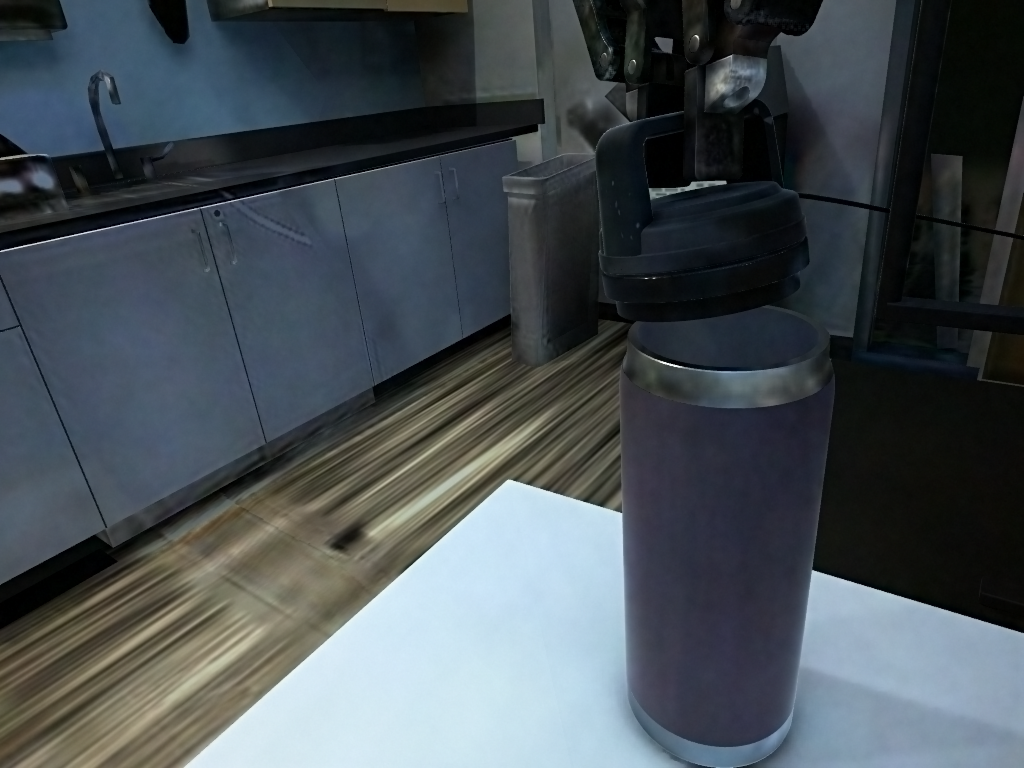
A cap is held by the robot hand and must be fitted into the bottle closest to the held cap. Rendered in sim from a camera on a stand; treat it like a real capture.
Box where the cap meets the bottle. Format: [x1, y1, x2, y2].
[560, 0, 980, 420]
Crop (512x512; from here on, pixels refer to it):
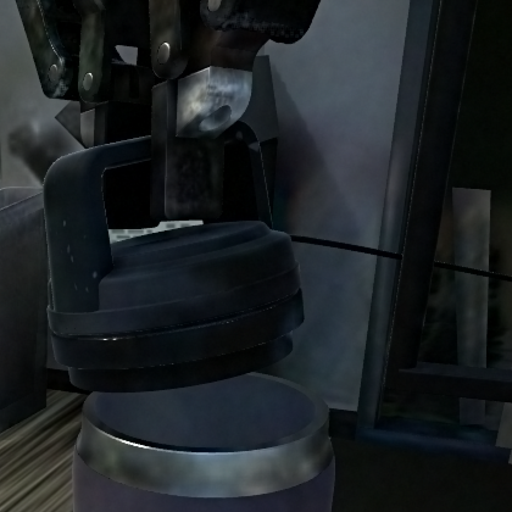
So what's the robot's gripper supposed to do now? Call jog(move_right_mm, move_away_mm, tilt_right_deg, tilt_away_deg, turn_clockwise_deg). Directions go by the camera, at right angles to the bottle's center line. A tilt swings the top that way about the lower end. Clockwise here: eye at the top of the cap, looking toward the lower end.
jog(8.1, 3.4, 9, -5, 0)
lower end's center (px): (177, 361)
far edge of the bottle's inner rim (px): (201, 370)
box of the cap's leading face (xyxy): [70, 334, 292, 392]
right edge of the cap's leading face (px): (292, 344)
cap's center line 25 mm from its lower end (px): (167, 284)
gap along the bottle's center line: 16.3 mm
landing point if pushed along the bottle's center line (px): (175, 408)
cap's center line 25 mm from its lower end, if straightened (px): (179, 284)
